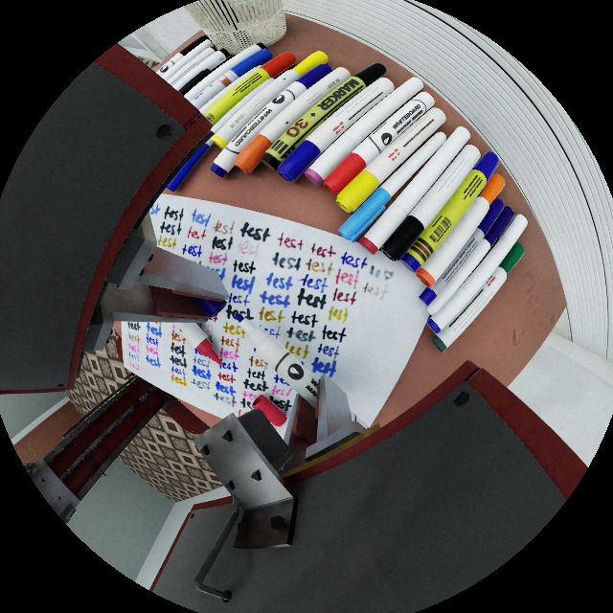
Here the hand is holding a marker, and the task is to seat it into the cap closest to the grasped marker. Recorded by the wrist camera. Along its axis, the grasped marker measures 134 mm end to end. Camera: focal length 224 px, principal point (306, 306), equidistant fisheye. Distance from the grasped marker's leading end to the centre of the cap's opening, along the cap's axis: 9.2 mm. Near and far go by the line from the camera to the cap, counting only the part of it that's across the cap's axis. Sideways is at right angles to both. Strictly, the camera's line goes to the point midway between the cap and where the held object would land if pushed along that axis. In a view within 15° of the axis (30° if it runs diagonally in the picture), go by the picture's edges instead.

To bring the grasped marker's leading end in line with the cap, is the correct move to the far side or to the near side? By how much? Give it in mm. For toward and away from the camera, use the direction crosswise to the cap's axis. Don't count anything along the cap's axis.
Hard to tell from this view: probably between 9.0 mm to the near side and 17.0 mm to the far side. I'd look again from closer, or from another side.
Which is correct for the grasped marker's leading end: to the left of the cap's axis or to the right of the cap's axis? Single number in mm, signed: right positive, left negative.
6.9
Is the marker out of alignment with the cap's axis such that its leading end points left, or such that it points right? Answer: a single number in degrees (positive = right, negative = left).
0
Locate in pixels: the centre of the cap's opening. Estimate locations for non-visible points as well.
(219, 310)
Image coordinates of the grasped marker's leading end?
(235, 313)
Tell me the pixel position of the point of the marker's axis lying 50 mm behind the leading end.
(287, 367)
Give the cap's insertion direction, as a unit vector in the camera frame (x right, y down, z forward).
[-0.67, -0.73, -0.14]
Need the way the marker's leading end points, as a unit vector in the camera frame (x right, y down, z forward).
[-0.68, -0.73, -0.08]
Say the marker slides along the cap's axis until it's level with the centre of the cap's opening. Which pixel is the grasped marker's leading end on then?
(226, 302)
